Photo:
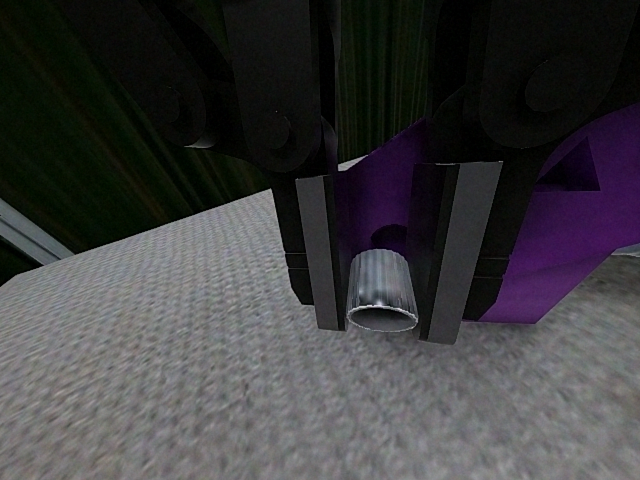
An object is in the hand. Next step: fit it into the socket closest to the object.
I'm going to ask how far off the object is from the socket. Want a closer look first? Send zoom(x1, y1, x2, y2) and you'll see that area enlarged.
zoom(310, 170, 470, 330)
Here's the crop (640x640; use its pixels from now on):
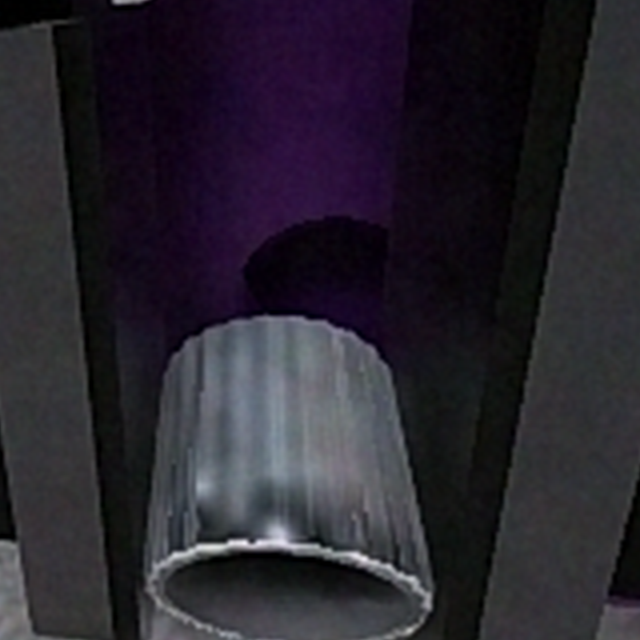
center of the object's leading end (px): (272, 376)
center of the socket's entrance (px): (330, 304)
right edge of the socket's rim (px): (435, 302)
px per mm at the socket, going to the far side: 9.8

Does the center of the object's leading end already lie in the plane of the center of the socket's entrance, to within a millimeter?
no
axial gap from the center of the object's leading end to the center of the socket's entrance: 16.7 mm
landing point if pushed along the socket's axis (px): (276, 274)

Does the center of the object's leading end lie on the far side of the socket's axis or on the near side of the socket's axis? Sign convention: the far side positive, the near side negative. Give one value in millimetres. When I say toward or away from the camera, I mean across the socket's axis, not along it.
-3.1

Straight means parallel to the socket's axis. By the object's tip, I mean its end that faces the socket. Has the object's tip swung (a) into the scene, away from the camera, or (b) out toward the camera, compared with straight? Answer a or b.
b

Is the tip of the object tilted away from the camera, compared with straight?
No

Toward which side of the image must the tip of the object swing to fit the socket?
Right

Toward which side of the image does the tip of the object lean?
Left
